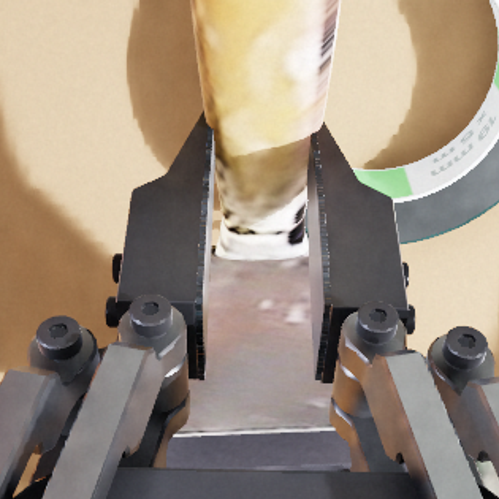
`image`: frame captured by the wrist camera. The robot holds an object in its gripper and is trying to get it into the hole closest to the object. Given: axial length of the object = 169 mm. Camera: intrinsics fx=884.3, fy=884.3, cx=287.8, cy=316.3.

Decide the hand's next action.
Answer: Shift the object 3.5 mm right and 2.4 mm closer to the camera. Then push it straight in.
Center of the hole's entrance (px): [269, 472]
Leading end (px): [258, 433]
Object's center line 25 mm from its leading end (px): [258, 382]
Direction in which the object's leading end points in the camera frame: [-0.02, 0.66, 0.75]
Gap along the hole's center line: 17.6 mm
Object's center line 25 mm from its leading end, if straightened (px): [259, 380]
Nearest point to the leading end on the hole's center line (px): [270, 440]
